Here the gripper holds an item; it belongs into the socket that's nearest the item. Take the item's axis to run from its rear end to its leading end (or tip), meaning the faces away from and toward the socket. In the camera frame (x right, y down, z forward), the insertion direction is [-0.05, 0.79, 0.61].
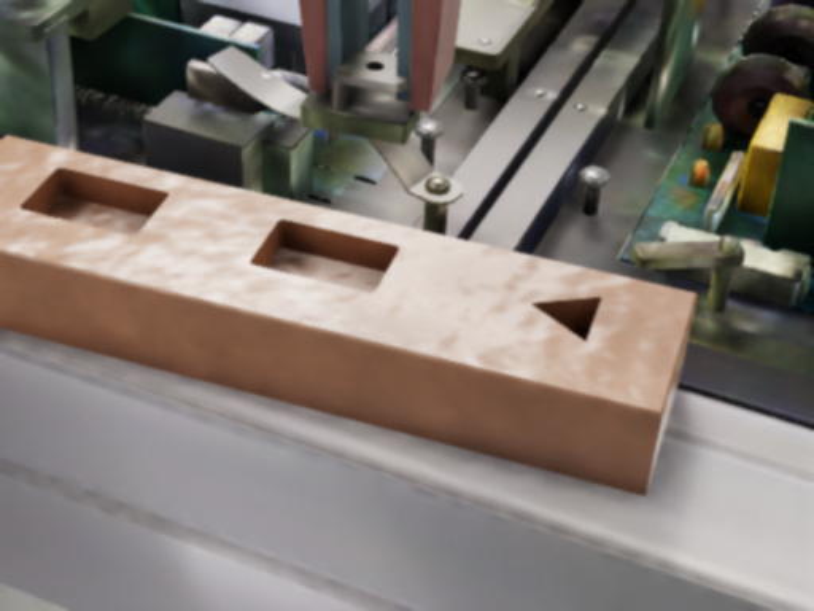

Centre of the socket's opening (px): [325, 255]
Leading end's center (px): [360, 120]
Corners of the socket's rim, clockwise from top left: [280, 218], [400, 246], [373, 293], [248, 263]
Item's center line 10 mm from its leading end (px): [361, 79]
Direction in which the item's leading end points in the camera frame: [-0.05, 0.80, 0.60]
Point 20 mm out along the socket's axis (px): [327, 179]
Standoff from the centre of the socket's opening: 0.031 m
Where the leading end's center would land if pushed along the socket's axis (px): [355, 241]

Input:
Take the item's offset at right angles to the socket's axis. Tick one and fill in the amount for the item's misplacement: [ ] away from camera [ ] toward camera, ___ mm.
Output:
Away from camera, 6 mm

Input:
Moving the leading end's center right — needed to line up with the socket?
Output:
No

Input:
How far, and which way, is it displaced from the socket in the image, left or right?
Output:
7 mm right

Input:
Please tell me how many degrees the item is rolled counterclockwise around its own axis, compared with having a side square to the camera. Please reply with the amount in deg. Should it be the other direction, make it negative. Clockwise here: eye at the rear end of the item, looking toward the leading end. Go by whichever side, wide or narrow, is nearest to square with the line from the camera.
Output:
-16

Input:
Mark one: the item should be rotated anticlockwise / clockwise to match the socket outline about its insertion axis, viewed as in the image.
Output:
clockwise

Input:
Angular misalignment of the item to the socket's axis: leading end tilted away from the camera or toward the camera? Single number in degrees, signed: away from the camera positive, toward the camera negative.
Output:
-1

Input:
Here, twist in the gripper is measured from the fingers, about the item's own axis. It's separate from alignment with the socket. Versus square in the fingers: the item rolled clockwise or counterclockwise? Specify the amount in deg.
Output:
Counterclockwise, 1°
